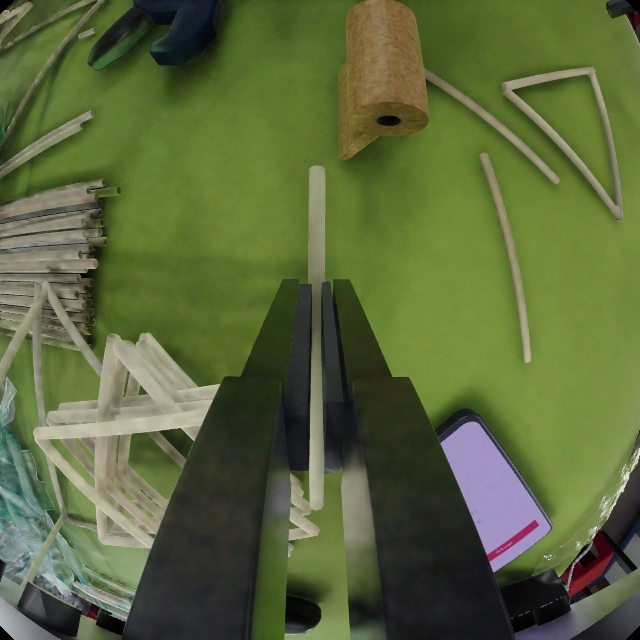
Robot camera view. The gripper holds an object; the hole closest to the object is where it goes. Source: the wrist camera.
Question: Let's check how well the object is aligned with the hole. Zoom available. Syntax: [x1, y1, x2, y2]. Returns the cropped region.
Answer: [160, 60, 410, 310]
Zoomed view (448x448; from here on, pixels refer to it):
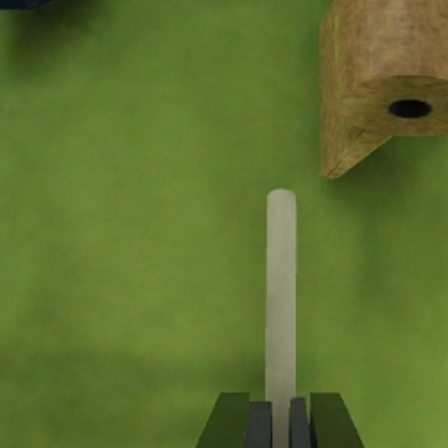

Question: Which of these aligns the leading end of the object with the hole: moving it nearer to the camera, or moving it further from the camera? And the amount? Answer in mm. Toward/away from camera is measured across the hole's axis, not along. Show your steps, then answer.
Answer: Leading end at (281, 193), hole at (409, 109)
Gap along the axis ≈ 16.8 mm
Pushed straight in, it lands at (283, 97)
Its miss has a component of 10.7 px nearer to the camera
Scale that way ≈ 2.76 px/mm
Offset = 10.7 / 2.76 = 3.9 mm
Final answer: further, 3.9 mm

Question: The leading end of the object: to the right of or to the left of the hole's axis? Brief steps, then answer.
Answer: Leading end at (281, 193), hole at (409, 109)
Gap along the axis ≈ 16.8 mm
Pushed straight in, it lands at (283, 97)
Its miss has a component of 126.9 px to the left
Scale that way ≈ 6.37 px/mm
Offset = 126.9 / 6.37 = 19.9 mm
Final answer: left

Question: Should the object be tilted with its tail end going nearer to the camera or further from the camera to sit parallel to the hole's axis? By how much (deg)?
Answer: further, 5°

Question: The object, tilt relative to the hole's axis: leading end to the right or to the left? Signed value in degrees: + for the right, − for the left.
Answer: -1

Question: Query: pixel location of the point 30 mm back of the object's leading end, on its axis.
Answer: (280, 390)

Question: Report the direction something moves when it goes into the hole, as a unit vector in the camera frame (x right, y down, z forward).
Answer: [0.01, -0.98, -0.18]

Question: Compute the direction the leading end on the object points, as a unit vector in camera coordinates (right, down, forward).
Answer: [0.00, -1.00, -0.09]

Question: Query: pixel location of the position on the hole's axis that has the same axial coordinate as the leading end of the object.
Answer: (413, 202)
